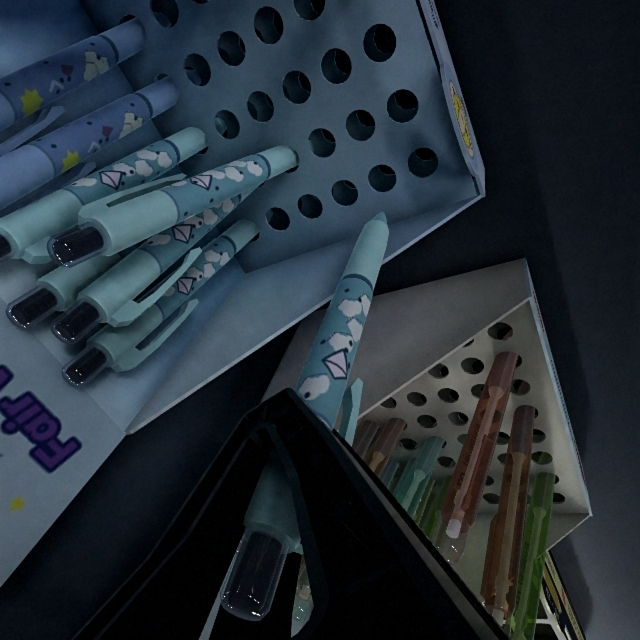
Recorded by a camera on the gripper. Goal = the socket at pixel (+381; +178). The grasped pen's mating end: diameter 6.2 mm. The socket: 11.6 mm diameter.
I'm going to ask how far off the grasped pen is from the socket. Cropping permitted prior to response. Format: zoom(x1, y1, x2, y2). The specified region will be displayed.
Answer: zoom(330, 140, 450, 260)
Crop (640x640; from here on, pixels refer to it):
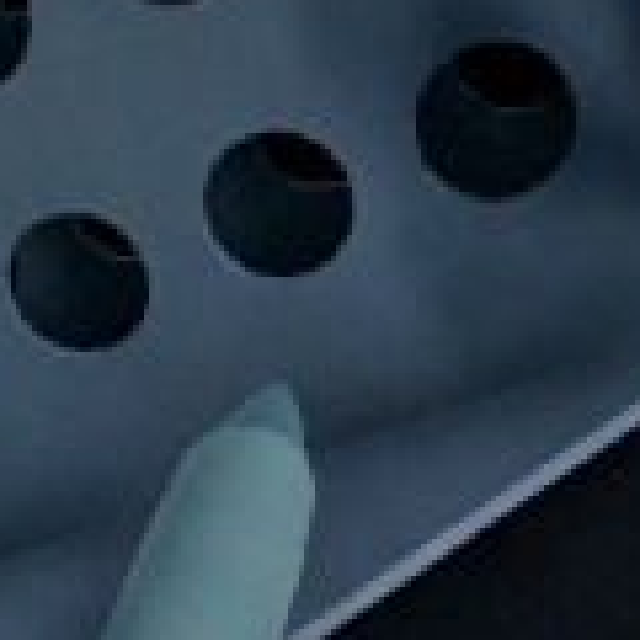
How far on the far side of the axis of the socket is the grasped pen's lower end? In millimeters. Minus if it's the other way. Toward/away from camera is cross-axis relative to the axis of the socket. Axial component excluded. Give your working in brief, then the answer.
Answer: Leading end at (278, 398), socket at (277, 207)
Gap along the axis ≈ 18.3 mm
Pushed straight in, it lands at (314, 298)
Its miss has a component of 71.2 px away from the camera
Scale that way ≈ 12.67 px/mm
Offset = 71.2 / 12.67 = 5.6 mm
Final answer: 5.6
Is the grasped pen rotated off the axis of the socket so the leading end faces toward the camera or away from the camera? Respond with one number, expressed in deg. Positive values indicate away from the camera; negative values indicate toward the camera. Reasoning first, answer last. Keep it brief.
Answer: Leading end at (278, 398)
20 mm back along its center line: (230, 533)
If it were straight, that would be at (231, 527)
The difference has a component of 6.7 px away from the camera
At about 13.69 px/mm, that's 6.7 / 13.69 = 0.5 mm
Its tail end leans asin(0.5 / 20) = 1° that way, so its leading end points toward the camera
Final answer: -1
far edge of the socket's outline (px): (250, 277)
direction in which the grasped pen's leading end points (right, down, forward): [0.26, -0.61, 0.75]
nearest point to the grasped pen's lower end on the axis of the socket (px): (237, 302)
